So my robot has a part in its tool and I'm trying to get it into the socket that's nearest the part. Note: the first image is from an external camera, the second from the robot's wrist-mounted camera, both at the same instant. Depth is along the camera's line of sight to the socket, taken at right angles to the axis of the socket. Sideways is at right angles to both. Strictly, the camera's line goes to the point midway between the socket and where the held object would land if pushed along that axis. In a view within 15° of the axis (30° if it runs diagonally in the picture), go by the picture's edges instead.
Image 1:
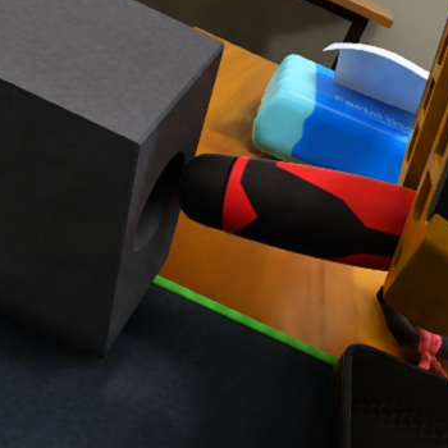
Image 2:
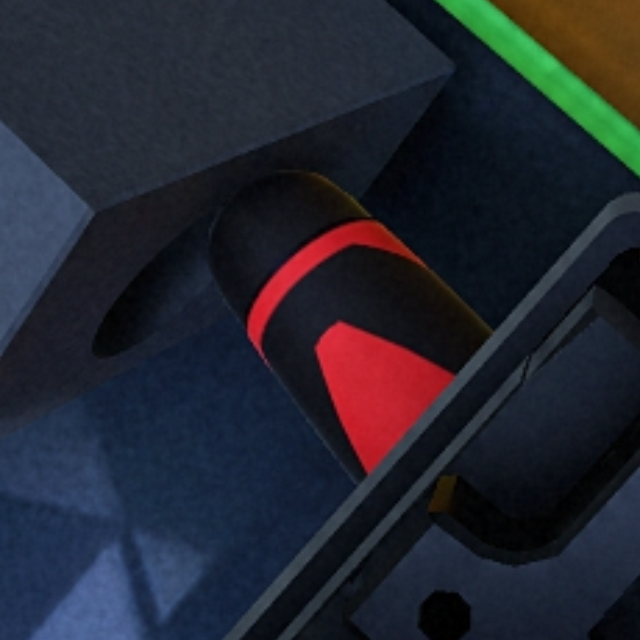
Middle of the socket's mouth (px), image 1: (159, 201)
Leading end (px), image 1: (181, 183)
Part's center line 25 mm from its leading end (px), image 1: (284, 206)
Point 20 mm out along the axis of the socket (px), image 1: (242, 240)
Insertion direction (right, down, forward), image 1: [-0.90, -0.43, 0.01]
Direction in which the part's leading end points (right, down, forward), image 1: [-0.96, -0.23, 0.14]
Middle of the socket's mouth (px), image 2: (178, 275)
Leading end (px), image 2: (249, 203)
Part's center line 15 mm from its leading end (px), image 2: (331, 298)
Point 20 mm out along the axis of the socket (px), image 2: (308, 401)
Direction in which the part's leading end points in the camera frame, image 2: [-0.67, -0.63, 0.39]
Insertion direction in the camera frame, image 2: [-0.74, -0.65, 0.16]
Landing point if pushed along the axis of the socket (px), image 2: (243, 198)
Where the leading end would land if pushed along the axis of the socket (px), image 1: (178, 181)

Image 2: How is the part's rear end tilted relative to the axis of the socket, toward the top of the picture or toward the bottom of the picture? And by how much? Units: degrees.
5 degrees down

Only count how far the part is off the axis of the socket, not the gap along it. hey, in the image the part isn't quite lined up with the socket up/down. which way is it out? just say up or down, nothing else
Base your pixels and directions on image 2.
up

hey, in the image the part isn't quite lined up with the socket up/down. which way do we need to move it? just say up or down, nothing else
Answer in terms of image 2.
down

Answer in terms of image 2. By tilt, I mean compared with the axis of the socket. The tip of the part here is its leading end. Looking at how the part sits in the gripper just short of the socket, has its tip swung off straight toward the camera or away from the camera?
Its tip has swung 13° away from the camera.

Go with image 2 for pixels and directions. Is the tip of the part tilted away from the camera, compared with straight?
Yes

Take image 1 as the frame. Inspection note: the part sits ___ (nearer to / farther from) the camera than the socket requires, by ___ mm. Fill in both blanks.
Farther from, 9.7 mm

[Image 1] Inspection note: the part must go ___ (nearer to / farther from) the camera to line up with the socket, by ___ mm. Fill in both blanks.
Nearer to, 9.7 mm

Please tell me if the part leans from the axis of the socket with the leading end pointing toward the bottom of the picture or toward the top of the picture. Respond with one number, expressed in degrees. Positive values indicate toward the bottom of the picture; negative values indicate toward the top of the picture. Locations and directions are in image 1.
+12

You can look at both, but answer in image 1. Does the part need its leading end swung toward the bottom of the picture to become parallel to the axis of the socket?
No

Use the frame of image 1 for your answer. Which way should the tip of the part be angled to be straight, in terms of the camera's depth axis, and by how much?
Toward the camera, 8°

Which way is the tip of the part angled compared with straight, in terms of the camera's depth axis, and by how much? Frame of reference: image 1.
Away from the camera, 8°
